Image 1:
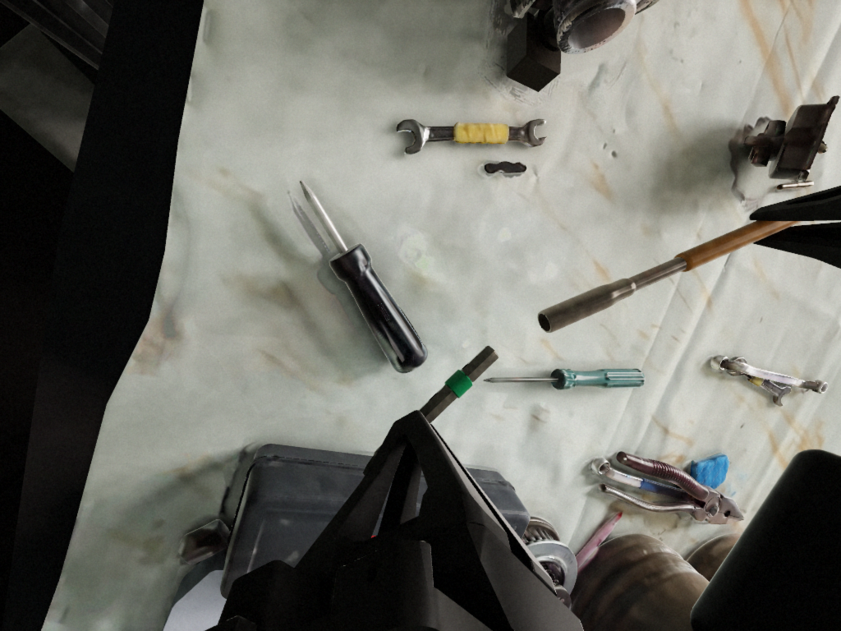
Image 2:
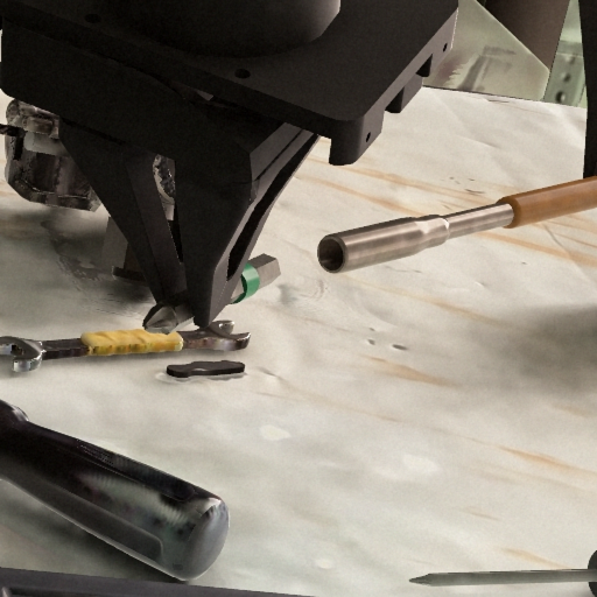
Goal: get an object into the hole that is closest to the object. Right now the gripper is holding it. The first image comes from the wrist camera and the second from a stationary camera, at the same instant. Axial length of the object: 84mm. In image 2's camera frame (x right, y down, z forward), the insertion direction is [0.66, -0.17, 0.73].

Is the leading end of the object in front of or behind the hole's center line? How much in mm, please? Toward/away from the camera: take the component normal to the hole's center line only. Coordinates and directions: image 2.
In front, 3 mm
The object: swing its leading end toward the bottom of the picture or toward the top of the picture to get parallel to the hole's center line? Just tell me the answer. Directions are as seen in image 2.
Down
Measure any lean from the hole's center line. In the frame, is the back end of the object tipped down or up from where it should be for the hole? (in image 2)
down
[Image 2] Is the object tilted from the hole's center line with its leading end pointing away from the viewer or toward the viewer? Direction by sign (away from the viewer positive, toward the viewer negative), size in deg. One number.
19
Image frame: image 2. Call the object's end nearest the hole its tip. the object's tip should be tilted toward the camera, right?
yes
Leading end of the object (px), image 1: (492, 351)
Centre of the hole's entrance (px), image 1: (544, 322)
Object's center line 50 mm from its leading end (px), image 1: (418, 422)
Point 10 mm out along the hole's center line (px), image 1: (527, 329)
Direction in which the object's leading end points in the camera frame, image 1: [0.74, -0.66, 0.15]
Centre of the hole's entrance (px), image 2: (331, 254)
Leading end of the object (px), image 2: (268, 268)
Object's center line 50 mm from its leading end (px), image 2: (198, 301)
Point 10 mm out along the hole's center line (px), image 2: (309, 260)
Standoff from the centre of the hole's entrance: 32 mm
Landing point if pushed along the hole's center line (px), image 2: (338, 251)
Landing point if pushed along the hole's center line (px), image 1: (547, 327)
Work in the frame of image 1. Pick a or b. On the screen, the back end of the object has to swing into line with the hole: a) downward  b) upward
b
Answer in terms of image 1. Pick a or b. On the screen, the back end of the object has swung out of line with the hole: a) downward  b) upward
a
